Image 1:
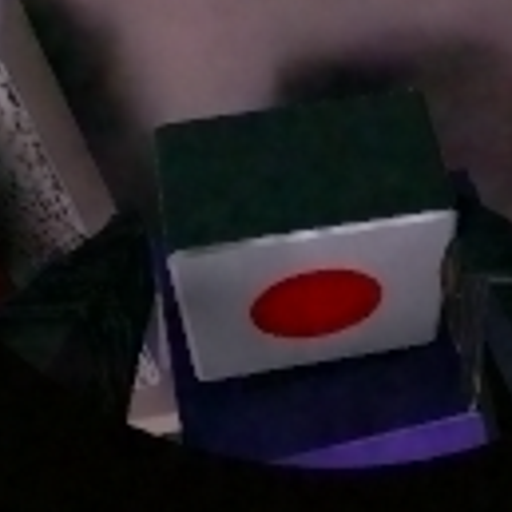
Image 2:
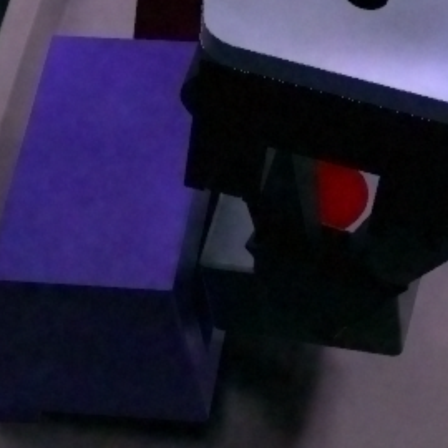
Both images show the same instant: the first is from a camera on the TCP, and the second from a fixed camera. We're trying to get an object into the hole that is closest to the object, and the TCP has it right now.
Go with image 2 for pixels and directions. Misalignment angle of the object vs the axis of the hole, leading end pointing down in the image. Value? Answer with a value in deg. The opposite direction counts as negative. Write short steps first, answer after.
Leading end at (227, 219)
10 mm back along its center line: (279, 225)
If it were straight, that would be at (280, 222)
The difference has a component of 2.9 px down in the image
At about 5.35 px/mm, that's 2.9 / 5.35 = 0.5 mm
Its back end leans asin(0.5 / 10) = 3° that way, so its leading end points up in the image
Final answer: -3
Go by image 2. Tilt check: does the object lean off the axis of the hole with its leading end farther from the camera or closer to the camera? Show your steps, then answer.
If it were straight, the object would be seen about 78° from end-on
It's seen about 76° from end-on
Its back end leans 78 - 76 = 2° closer to the camera, so its leading end points farther from the camera
Final answer: Farther
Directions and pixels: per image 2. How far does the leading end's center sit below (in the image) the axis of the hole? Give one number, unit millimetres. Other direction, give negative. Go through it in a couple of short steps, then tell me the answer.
Leading end at (227, 219), hole at (216, 238)
Gap along the axis ≈ 1.3 mm
Pushed straight in, it lands at (221, 218)
Its miss has a component of 20.4 px up in the image
Scale that way ≈ 5.36 px/mm
Offset = 20.4 / 5.36 = 3.8 mm
Final answer: -3.8
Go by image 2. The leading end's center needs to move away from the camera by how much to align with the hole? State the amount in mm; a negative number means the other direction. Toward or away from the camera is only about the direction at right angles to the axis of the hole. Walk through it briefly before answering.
Image 2: leading end at (227, 219), hole at (216, 238)
Image 1: leading end at (307, 307), hole at (340, 306)
Let g be the gap along the axis, d the offset away from image 2's camera, and s the offset downward in image 2
s ≈ -3.8 mm
In image 2 it looks 1.9 mm out along the axis: 0.98 g + 0.21 d = 1.9
In image 1 it looks -5.0 mm across the axis (right is positive): -0.63 d + 0.78 s = -5.0
Solving: g = 1.2 mm, d = 3.2 mm
Final answer: -3.2
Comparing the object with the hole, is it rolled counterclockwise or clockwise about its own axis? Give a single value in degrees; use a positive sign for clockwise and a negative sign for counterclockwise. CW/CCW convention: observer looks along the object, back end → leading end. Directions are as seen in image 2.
+2
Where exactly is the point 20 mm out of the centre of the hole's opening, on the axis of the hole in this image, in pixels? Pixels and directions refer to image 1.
(328, 238)
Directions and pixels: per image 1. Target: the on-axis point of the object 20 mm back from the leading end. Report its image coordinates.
(301, 237)
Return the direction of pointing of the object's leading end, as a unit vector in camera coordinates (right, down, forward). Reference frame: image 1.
[0.01, 0.55, 0.84]
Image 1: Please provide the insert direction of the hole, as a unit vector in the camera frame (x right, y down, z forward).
[0.08, 0.53, 0.84]
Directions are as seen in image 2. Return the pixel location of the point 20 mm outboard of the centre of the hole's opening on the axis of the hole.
(322, 245)
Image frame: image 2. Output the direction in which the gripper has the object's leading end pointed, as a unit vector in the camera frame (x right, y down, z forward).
[-0.98, -0.12, 0.14]
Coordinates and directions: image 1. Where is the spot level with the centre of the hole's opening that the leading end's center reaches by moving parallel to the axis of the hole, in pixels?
(308, 311)
